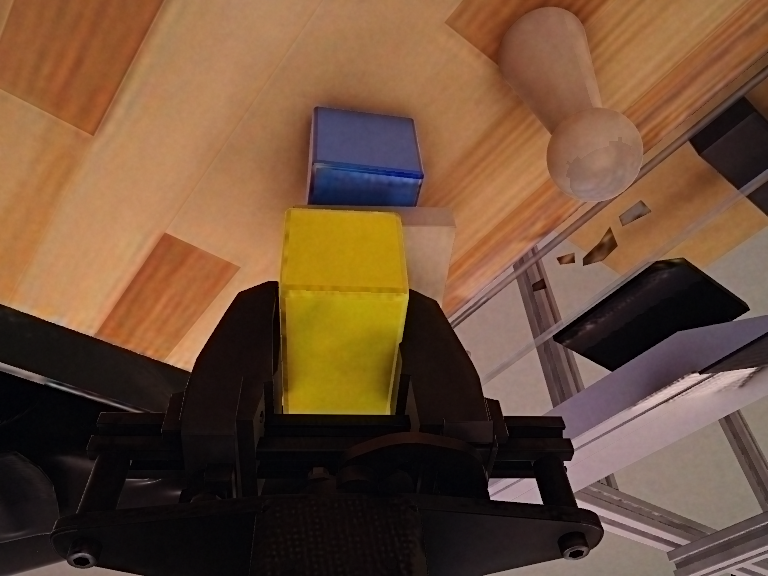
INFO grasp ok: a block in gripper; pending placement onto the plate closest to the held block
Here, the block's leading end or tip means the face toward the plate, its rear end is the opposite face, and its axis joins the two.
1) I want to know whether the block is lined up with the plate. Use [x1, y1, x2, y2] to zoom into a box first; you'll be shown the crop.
[140, 10, 600, 470]
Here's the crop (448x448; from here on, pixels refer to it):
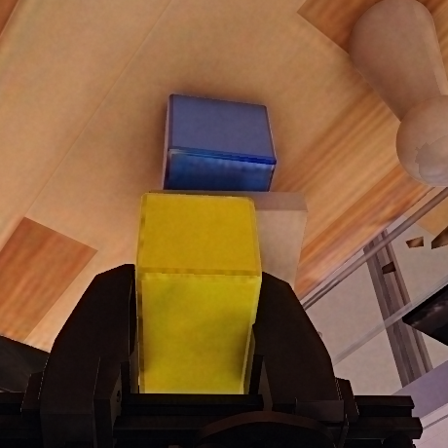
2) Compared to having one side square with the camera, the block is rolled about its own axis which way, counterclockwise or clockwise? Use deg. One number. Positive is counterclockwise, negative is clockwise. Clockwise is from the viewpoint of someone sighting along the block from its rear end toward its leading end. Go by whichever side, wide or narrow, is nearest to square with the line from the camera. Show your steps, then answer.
Across its leading end, its midline runs from (143, 276) to (243, 279)
Square to the camera, that would run from (143, 277) to (243, 277)
So it's rolled about 2° clockwise
Final answer: -2
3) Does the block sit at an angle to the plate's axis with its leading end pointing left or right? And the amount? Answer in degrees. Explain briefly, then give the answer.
Leading end at (194, 277)
20 mm back along its center line: (193, 332)
If it were straight, that would be at (194, 333)
The difference has a component of 0.6 px left
At about 3.85 px/mm, that's 0.6 / 3.85 = 0.2 mm
Its rear end leans asin(0.2 / 20) = 1° that way, so its leading end points right
Final answer: right, 1°
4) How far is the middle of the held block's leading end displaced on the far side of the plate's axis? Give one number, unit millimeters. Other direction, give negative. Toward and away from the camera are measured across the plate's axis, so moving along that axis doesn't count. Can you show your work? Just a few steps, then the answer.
Leading end at (194, 277), plate at (224, 270)
Gap along the axis ≈ 4.7 mm
Pushed straight on, it lands at (193, 265)
Its miss has a component of 5.2 px to the near side
Scale that way ≈ 2.42 px/mm
Offset = 5.2 / 2.42 = 2.1 mm
Final answer: -2.1
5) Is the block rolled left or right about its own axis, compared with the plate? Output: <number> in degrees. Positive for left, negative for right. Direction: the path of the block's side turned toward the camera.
-1
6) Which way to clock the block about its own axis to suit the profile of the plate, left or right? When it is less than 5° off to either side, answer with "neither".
neither
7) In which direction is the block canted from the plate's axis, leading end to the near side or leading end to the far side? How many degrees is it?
far side, 1°
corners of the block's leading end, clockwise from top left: (141, 189), (254, 194), (234, 345), (145, 344)
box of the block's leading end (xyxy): [141, 189, 254, 345]
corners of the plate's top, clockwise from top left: (146, 208), (310, 211), (288, 320), (151, 320)
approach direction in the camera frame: [-0.06, -0.71, 0.70]
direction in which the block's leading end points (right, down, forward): [-0.05, -0.70, 0.71]
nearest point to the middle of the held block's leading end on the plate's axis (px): (225, 281)
